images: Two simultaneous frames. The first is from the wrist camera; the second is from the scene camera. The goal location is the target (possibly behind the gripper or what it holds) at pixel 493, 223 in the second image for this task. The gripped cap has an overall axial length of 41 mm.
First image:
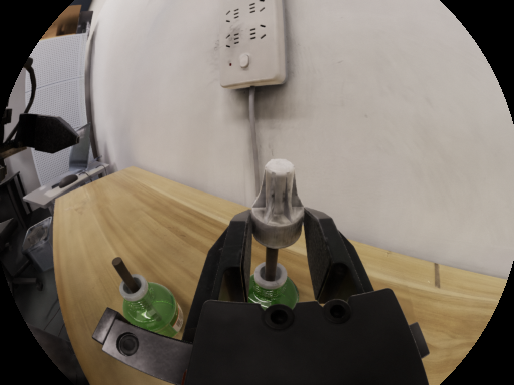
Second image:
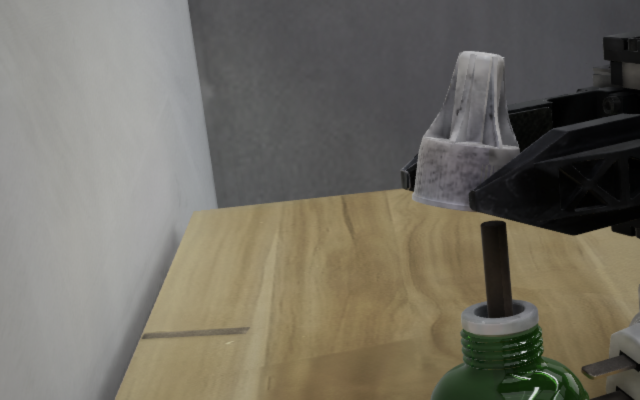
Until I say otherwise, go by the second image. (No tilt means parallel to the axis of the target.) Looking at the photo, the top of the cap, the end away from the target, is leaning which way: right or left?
right
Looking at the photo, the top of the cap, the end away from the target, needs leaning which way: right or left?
left
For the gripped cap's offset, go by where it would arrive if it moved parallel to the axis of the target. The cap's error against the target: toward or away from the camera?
Toward
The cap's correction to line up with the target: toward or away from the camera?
Away
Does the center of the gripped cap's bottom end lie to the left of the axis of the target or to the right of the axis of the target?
Left
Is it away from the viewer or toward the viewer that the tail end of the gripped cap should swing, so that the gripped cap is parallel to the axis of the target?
Toward
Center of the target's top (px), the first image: x=272, y=245
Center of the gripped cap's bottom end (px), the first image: x=276, y=227
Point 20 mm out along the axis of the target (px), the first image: x=274, y=215
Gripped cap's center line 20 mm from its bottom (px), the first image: x=278, y=201
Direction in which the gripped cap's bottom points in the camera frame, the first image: [0.04, 0.77, 0.64]
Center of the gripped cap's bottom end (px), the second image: x=463, y=204
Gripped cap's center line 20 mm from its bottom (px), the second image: x=472, y=131
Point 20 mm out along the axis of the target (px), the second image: x=486, y=151
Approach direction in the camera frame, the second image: [0.11, 0.97, 0.21]
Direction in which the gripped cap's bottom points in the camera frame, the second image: [-0.11, 0.99, 0.12]
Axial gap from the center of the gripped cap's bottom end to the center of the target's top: 6 mm
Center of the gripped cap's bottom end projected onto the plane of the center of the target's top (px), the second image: x=465, y=227
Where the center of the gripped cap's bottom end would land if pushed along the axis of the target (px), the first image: x=275, y=236
